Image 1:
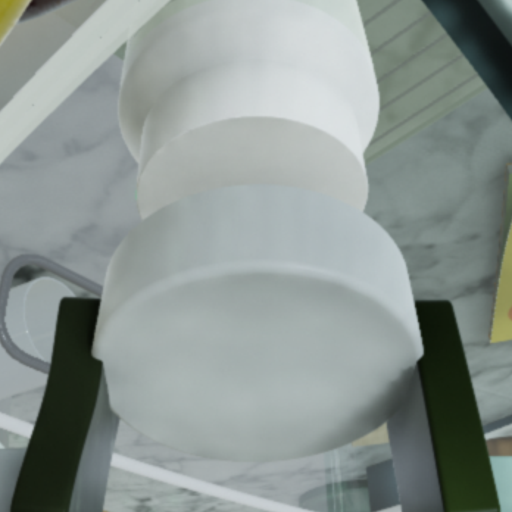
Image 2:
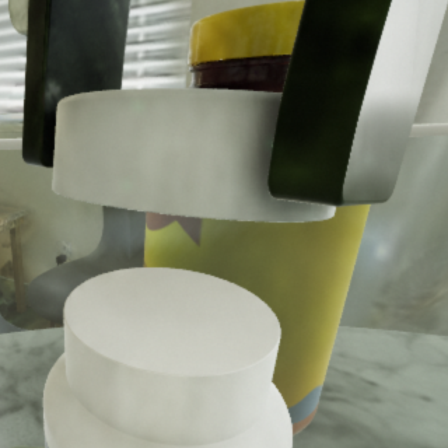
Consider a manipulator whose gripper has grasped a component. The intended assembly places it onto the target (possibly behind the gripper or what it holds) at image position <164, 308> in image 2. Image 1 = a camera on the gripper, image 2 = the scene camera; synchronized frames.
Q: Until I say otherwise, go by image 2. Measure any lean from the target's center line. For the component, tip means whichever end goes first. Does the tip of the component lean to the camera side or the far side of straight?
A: It leans to the camera side, by 8.3°.

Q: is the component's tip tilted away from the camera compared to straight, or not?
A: no

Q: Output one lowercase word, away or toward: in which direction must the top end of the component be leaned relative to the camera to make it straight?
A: toward

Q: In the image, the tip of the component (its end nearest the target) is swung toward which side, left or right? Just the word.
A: left

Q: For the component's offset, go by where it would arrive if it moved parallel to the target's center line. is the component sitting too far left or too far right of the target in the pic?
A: too far right

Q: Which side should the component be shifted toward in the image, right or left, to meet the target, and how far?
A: Left, 1.3 mm

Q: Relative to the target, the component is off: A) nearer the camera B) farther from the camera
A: B

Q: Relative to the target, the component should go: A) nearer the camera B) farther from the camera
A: A

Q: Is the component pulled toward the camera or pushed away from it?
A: pushed
